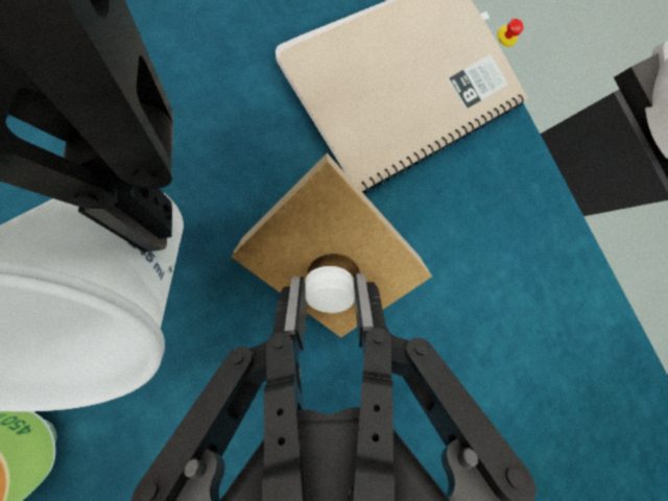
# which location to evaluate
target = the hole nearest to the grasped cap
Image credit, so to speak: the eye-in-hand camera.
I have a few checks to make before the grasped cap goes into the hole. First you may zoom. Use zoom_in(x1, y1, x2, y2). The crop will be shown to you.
zoom_in(290, 220, 400, 330)
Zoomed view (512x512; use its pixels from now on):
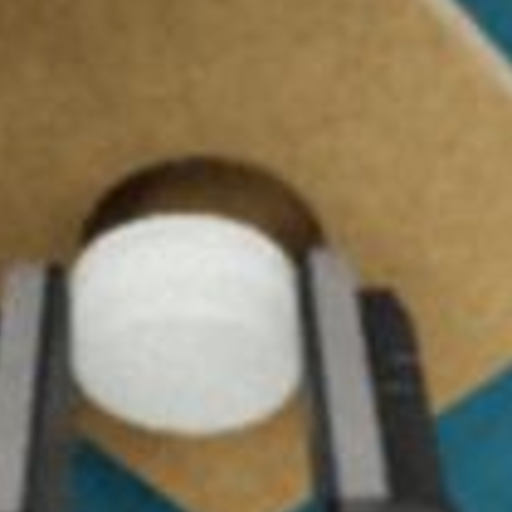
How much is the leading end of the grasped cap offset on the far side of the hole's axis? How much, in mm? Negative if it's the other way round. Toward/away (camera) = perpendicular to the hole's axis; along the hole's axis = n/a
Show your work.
Leading end at (183, 284), hole at (201, 265)
Gap along the axis ≈ 5.4 mm
Pushed straight in, it lands at (182, 261)
Its miss has a component of 4.6 px toward the camera
Scale that way ≈ 5.75 px/mm
Offset = 4.6 / 5.75 = 0.8 mm
Final answer: -0.8
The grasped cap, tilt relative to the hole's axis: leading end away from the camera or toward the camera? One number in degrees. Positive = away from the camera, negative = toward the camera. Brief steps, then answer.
If it were straight, the grasped cap would be seen about 37° from end-on
It's seen about 52° from end-on
Its rear end leans 52 - 37 = 15° away from the camera, so its leading end points toward the camera
Final answer: -15
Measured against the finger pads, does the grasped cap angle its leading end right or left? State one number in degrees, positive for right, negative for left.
0
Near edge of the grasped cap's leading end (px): (178, 209)
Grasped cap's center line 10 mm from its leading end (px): (184, 344)
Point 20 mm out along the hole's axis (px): (206, 357)
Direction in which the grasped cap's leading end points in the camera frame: [-0.02, -0.71, 0.71]
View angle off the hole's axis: 36°
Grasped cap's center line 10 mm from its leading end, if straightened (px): (184, 330)
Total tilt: 15°
